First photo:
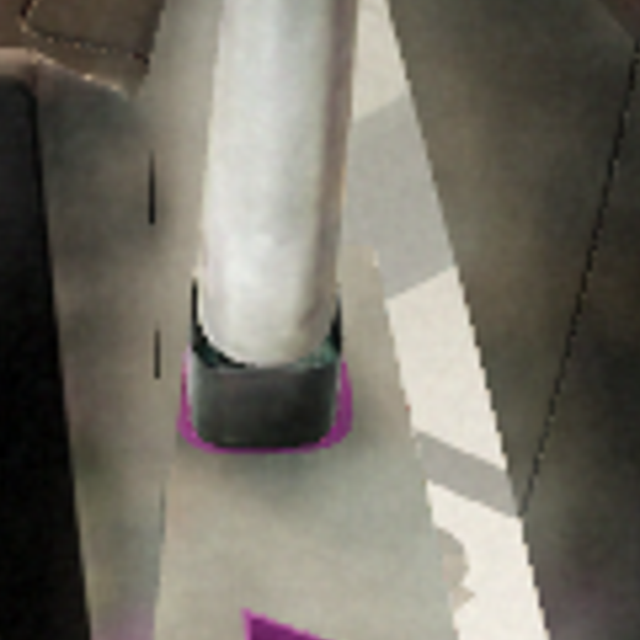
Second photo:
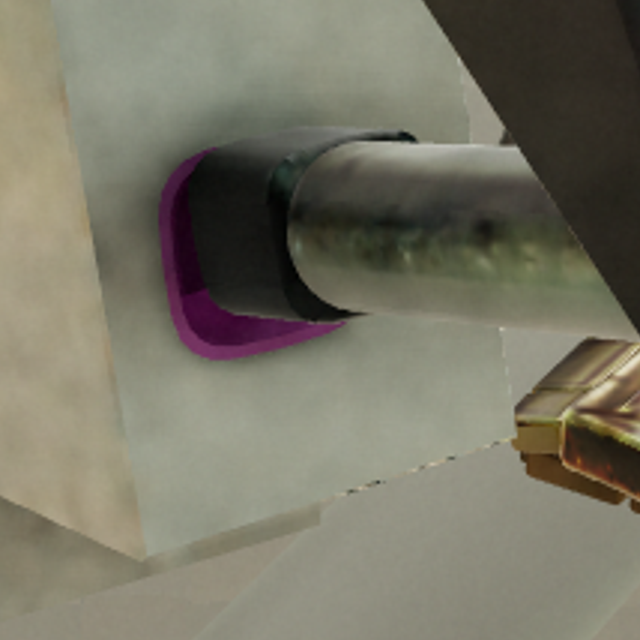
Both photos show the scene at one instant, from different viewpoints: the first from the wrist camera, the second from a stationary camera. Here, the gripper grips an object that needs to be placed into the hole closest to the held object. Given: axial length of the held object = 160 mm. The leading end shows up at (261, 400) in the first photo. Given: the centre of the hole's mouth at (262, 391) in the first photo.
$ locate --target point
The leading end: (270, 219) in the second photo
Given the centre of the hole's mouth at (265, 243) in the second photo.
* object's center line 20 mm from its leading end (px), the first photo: (267, 276)
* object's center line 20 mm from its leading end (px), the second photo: (397, 228)
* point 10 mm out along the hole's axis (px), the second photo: (328, 262)
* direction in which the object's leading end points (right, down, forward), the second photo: [-0.47, 0.01, 0.88]
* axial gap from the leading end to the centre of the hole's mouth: 0.9 mm
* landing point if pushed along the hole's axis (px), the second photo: (264, 218)
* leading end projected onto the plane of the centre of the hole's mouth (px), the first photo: (261, 405)

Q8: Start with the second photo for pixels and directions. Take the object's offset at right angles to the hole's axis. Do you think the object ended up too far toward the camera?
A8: Yes

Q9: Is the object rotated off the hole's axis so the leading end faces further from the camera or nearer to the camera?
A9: further

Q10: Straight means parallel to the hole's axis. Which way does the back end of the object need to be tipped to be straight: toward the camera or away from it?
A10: The back end needs to be tipped away from the camera.

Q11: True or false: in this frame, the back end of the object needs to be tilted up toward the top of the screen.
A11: False
